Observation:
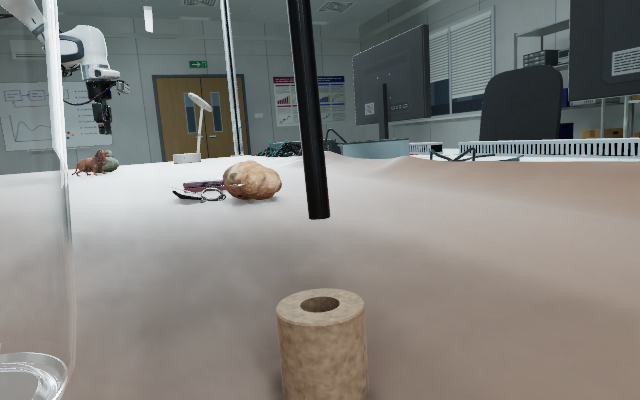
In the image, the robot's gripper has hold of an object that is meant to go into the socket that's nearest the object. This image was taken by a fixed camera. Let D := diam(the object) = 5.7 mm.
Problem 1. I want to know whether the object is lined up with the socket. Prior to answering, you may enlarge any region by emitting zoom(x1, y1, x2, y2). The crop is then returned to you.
zoom(190, 100, 470, 380)
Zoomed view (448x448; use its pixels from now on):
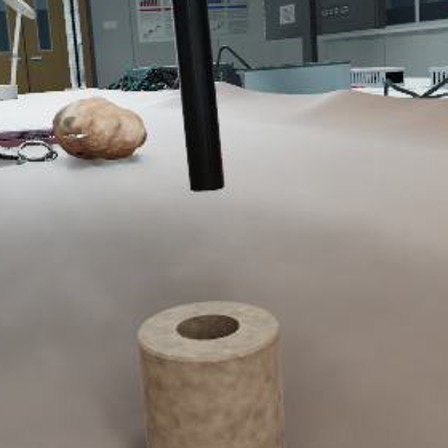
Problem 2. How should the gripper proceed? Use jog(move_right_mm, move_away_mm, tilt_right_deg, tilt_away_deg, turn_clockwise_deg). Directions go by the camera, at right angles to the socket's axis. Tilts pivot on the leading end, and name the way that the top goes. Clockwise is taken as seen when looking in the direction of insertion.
jog(-1.6, 0.7, 2, 1, 0)
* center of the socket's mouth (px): (207, 326)
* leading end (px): (207, 187)
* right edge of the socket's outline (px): (239, 324)
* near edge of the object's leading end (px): (207, 191)
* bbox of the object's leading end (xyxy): [190, 183, 224, 191]
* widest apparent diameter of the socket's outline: 63 px
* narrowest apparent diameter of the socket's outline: 25 px
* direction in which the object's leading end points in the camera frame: [0.10, 0.98, 0.17]
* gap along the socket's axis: 24.6 mm
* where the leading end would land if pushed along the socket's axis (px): (217, 327)
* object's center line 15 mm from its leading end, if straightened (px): (201, 97)
